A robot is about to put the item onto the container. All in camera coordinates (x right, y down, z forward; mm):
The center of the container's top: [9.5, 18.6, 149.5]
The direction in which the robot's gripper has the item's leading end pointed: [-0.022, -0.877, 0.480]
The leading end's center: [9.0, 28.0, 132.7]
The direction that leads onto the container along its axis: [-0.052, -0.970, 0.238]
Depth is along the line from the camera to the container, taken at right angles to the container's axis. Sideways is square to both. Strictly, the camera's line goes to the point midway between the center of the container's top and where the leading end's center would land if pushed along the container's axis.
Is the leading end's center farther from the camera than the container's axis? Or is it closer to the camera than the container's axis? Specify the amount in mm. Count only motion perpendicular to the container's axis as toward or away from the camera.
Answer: Closer, 14.1 mm
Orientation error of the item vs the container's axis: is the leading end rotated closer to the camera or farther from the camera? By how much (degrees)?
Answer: Farther, 15°
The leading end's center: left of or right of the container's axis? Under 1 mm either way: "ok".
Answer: ok
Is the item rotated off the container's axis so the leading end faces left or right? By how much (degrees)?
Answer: Right, 1°
